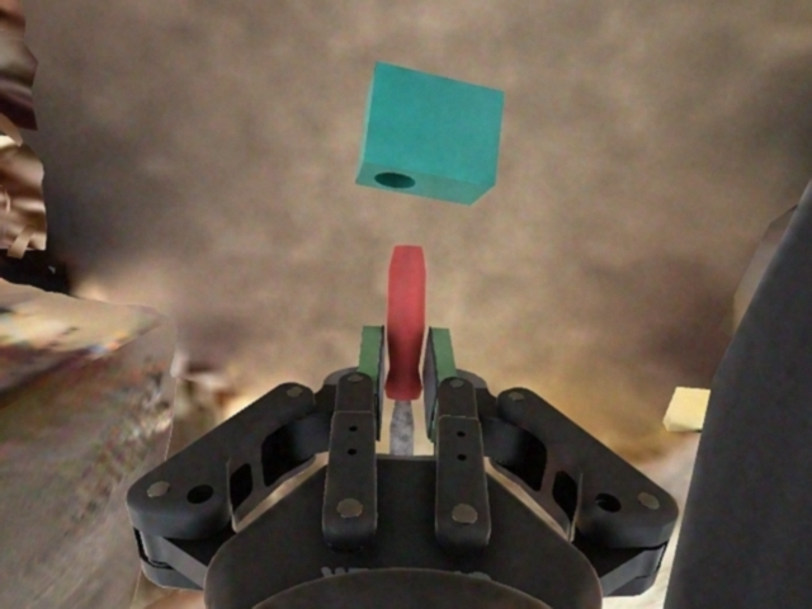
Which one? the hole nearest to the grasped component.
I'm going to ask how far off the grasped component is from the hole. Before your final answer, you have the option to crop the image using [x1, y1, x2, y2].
[290, 100, 570, 380]
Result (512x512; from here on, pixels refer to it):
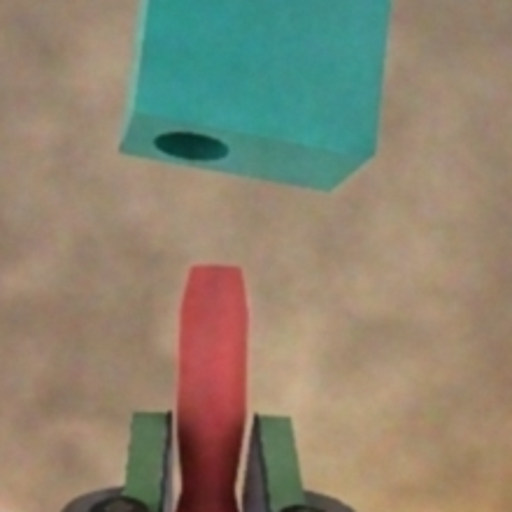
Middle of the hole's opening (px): (191, 147)
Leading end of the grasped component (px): (215, 267)
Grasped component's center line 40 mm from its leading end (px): (210, 444)
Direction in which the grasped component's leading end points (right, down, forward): [0.03, -1.00, -0.01]
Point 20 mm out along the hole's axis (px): (180, 234)
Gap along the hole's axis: 25.0 mm
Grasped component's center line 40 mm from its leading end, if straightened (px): (194, 444)
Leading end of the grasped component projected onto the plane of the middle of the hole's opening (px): (228, 161)

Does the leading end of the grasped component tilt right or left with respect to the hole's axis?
Left

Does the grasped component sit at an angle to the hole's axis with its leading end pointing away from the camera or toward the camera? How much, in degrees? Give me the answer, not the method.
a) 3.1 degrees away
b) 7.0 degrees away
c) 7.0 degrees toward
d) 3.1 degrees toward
c

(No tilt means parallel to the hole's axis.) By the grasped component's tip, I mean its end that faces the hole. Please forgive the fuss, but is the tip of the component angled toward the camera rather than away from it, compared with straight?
Yes

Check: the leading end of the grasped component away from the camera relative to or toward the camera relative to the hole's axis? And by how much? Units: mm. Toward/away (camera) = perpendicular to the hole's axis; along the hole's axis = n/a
Away, 6.1 mm

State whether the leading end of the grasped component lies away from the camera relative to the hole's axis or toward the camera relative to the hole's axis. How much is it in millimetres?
Away, 6.1 mm
